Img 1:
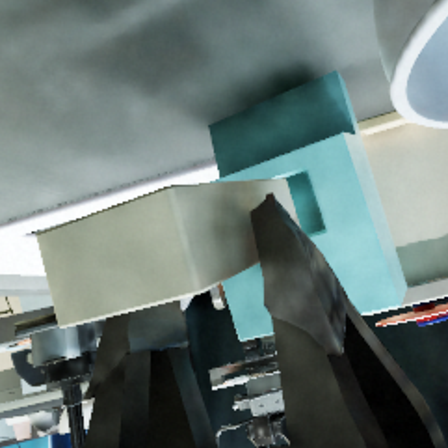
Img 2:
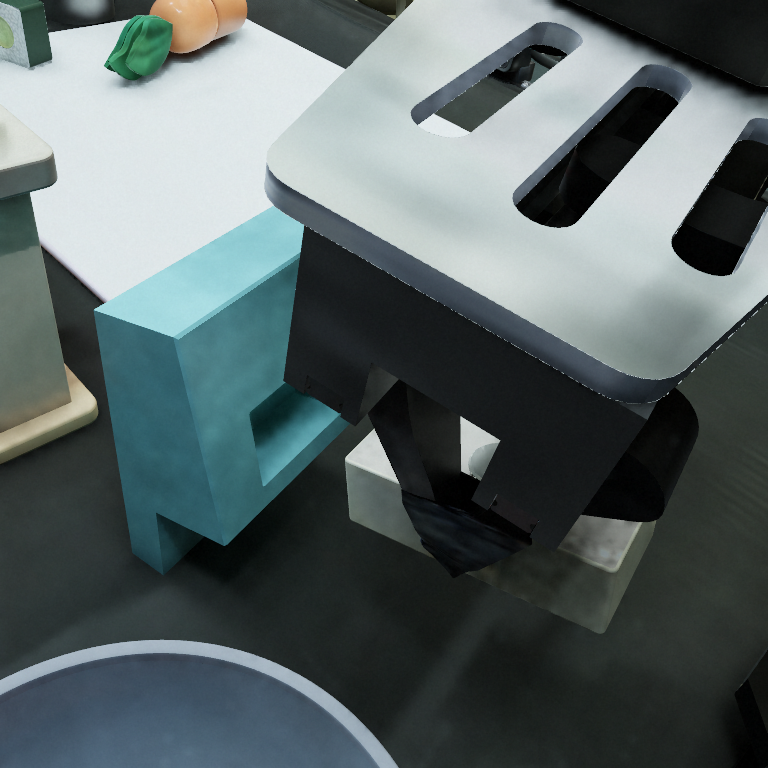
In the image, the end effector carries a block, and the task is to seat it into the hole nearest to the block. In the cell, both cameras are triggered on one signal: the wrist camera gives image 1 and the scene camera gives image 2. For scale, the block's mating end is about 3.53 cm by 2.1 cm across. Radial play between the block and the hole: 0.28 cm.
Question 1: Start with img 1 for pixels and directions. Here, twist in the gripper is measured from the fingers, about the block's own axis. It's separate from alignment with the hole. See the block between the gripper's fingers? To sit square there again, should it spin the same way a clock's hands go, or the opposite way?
It should spin the opposite way to a clock's hands, by 5.6°.
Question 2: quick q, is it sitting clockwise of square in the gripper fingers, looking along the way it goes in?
yes
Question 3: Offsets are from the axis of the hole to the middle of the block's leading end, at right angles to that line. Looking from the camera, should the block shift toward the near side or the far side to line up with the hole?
Far side
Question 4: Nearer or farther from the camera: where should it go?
farther
